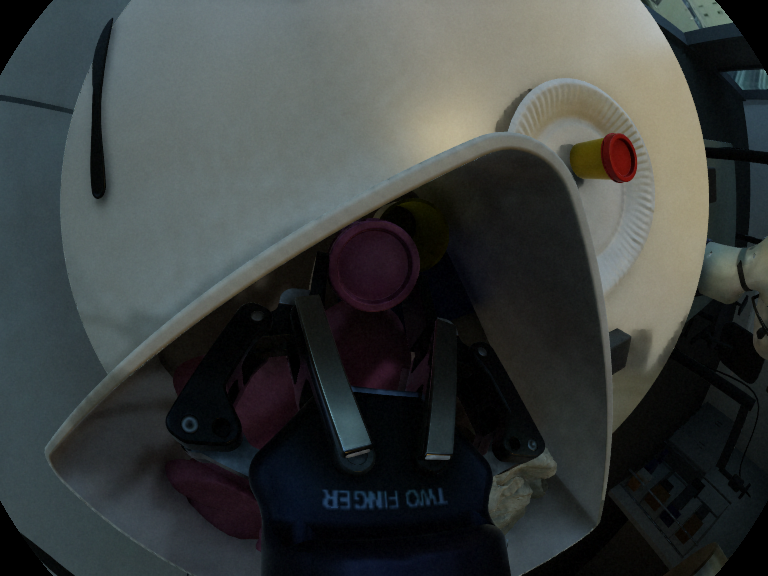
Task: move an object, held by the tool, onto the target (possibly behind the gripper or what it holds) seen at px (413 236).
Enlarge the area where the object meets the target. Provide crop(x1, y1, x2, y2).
crop(210, 130, 450, 370)
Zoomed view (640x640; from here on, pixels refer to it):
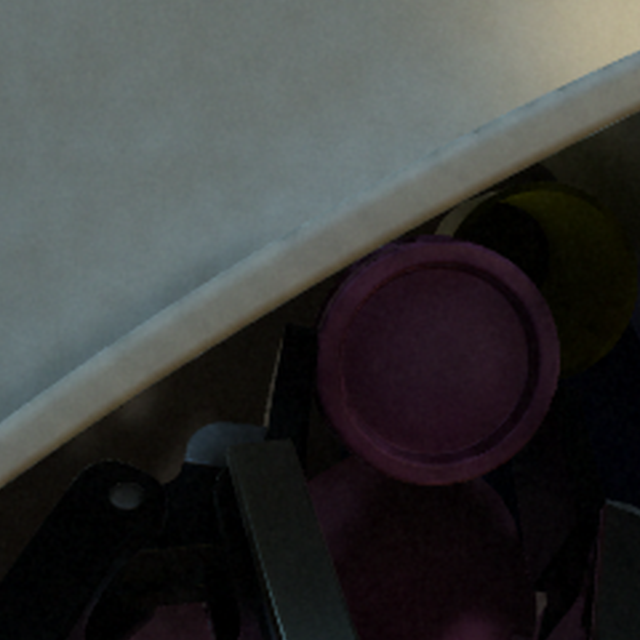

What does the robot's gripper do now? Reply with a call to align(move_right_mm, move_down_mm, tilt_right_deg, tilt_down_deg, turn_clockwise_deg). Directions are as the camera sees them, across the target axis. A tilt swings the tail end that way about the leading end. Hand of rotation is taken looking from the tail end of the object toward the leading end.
align(26.1, -12.5, -5, 5, 0)

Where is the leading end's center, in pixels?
[432, 358]

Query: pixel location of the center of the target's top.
[542, 284]

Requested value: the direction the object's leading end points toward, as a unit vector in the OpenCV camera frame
[-0.24, -0.21, 0.95]

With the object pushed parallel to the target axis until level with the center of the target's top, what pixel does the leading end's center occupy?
[423, 343]
